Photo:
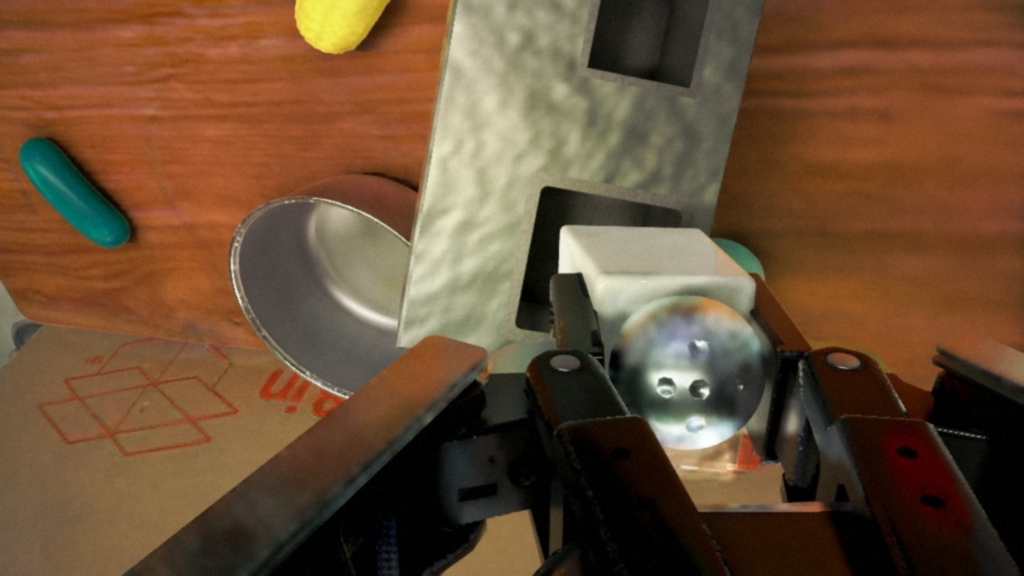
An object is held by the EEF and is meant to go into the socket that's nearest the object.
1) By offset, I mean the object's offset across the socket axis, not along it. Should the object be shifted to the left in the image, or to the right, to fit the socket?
It should be shifted to the left.
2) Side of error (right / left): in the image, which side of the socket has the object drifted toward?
Right
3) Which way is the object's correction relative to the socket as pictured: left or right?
Left
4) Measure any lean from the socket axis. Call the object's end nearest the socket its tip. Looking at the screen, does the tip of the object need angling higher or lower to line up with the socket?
Higher
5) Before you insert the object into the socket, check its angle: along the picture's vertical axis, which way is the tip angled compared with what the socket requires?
Down
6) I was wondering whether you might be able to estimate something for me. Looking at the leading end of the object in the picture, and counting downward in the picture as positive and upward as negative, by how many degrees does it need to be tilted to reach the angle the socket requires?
-3°
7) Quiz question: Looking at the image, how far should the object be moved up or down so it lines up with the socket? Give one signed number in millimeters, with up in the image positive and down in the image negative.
+3.8 mm
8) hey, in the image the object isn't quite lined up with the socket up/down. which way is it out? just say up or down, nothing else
down
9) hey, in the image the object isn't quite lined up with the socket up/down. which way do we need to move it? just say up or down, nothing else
up
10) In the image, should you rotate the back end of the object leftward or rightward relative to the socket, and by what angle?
Rightward, 6°
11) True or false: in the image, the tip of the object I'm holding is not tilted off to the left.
True
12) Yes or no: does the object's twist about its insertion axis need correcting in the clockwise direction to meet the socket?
Yes
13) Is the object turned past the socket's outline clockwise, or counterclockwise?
counterclockwise
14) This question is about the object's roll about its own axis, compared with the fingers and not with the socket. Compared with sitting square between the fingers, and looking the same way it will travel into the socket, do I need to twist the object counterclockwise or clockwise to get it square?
counterclockwise
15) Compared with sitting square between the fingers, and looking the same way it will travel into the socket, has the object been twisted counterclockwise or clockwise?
clockwise
